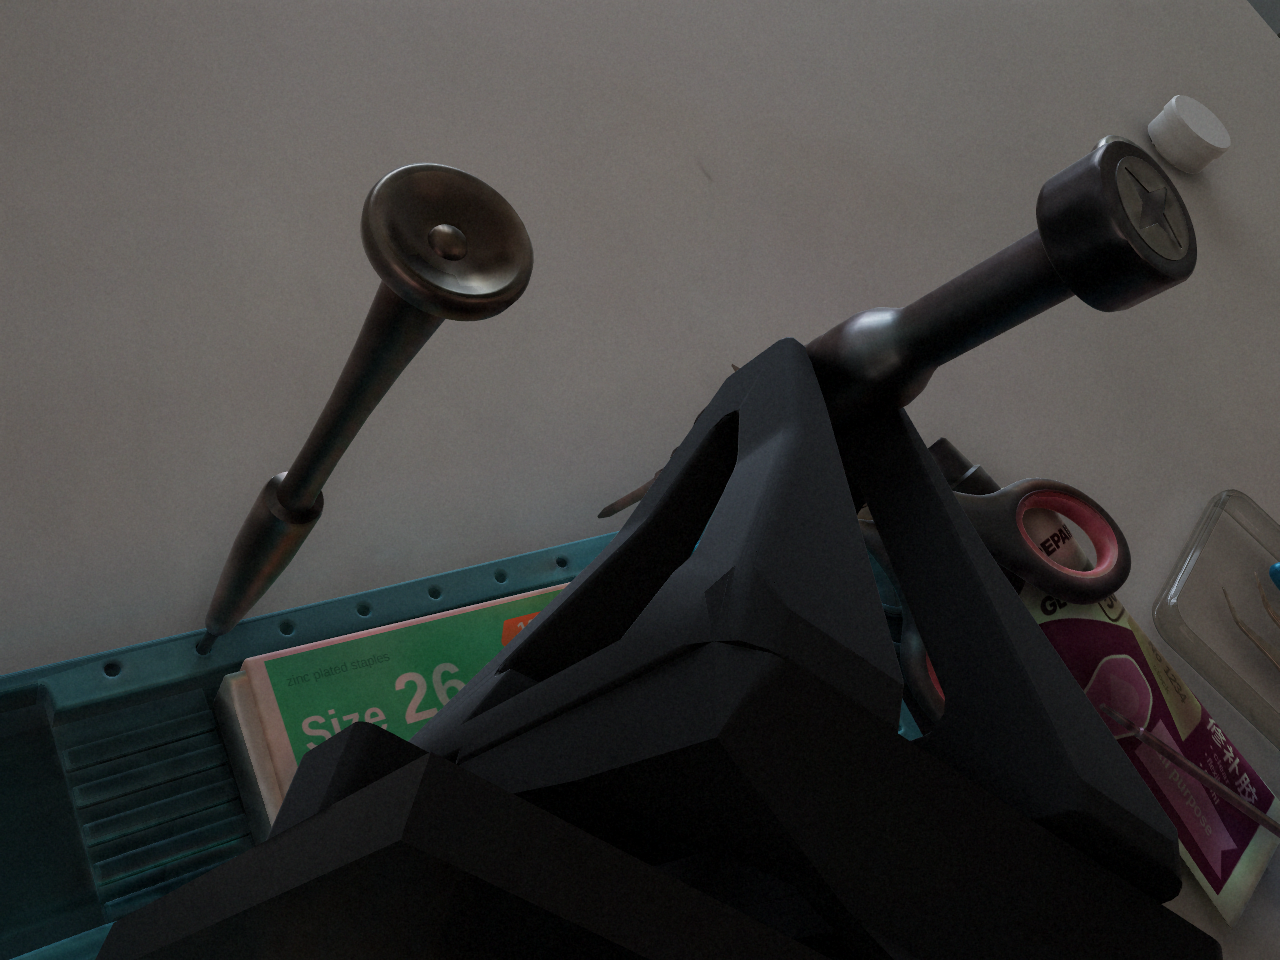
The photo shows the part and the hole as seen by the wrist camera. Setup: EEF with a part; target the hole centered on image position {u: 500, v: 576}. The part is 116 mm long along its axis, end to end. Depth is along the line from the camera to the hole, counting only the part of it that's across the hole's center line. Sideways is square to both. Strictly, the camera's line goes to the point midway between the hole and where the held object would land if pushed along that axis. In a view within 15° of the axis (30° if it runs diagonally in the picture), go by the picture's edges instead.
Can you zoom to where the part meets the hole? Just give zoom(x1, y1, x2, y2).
zoom(460, 430, 680, 650)
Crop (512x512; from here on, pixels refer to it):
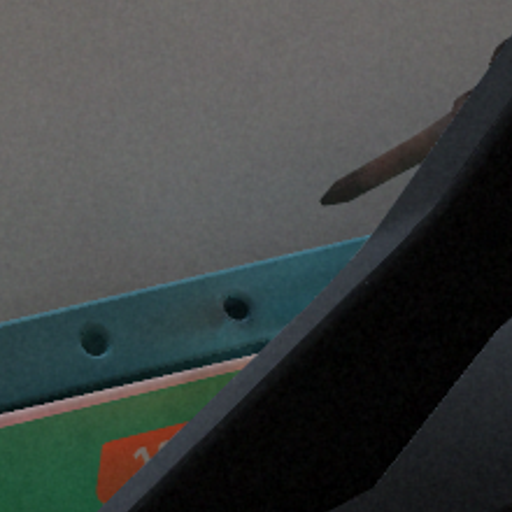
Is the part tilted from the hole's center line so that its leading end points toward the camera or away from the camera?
Away
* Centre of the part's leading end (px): [323, 202]
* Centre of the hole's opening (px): [95, 341]
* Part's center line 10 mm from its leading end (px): [391, 163]
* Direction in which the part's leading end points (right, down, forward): [-0.56, 0.32, 0.76]
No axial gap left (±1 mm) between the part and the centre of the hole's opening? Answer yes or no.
No
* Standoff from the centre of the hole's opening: 30.8 mm
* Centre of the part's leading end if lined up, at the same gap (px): [227, 168]
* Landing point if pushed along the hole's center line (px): [182, 369]
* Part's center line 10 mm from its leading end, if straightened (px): [375, 139]
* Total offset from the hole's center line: 8.4 mm
